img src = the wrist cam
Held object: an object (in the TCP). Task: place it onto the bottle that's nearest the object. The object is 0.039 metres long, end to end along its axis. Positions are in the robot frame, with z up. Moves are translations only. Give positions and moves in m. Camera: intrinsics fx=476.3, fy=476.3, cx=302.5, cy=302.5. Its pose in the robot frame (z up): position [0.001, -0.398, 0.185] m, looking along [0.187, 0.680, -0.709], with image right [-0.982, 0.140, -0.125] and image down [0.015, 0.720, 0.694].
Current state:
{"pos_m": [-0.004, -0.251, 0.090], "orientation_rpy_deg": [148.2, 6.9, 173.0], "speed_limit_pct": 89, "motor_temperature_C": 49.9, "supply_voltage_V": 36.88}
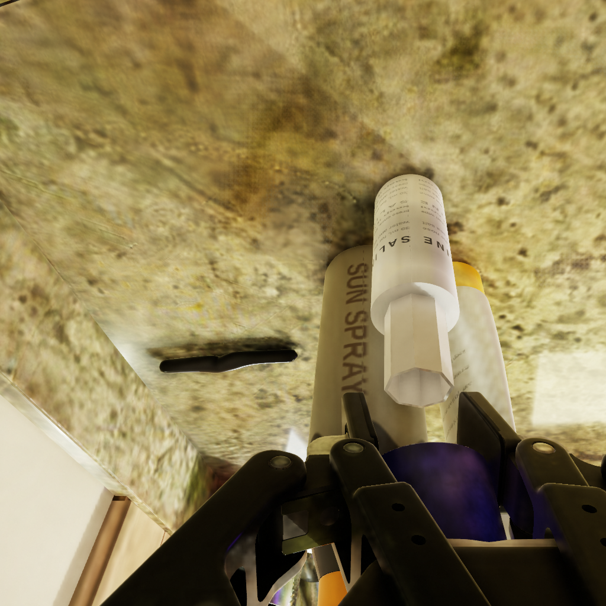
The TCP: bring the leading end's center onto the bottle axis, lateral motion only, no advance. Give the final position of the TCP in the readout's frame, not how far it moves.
[-0.003, -0.250, 0.090]
